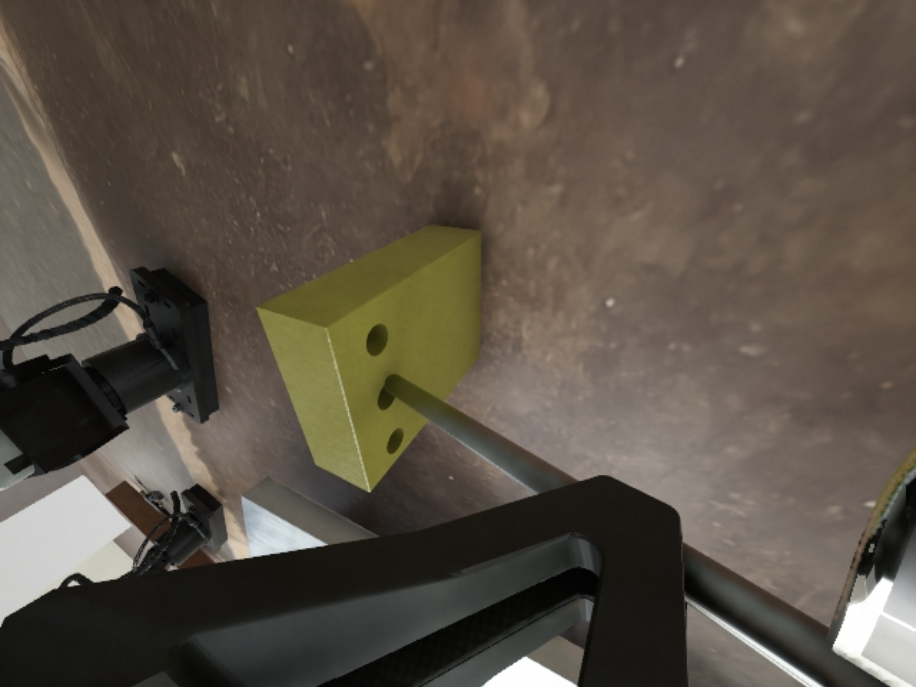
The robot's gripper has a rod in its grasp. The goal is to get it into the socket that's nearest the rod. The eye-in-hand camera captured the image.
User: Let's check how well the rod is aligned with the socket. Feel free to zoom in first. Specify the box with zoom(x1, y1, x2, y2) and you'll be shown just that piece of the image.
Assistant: zoom(330, 310, 480, 460)
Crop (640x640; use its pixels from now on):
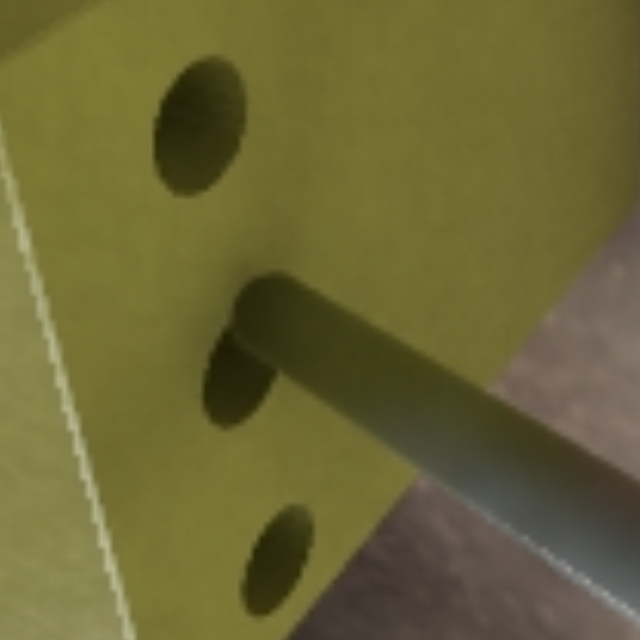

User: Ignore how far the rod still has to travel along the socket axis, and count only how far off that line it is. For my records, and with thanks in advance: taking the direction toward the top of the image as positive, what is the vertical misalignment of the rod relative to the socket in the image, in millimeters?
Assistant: +5.2 mm

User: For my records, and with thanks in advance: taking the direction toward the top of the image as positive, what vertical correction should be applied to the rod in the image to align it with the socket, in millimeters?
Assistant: -5.2 mm

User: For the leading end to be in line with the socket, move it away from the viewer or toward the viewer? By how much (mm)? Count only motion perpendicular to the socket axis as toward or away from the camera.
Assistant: Away, 2.7 mm

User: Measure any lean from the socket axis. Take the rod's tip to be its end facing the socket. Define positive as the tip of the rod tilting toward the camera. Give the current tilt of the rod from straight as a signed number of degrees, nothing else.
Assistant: -27

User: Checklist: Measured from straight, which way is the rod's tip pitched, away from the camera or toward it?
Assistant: The tip is pitched 27° away from the camera.

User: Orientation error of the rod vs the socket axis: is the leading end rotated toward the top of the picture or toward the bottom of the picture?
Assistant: Up

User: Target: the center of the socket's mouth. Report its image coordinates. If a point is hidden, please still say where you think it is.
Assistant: (244, 366)

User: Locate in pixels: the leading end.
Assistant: (264, 309)

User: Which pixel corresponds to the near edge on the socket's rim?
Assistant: (210, 355)

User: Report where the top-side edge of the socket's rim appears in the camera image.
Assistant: (268, 304)

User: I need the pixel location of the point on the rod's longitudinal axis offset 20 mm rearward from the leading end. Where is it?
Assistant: (379, 383)

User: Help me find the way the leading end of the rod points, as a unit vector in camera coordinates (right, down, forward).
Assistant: [-0.59, -0.20, 0.78]

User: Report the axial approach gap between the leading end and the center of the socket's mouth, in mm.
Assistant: 1.5 mm

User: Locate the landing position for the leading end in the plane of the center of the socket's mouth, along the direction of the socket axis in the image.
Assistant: (250, 304)
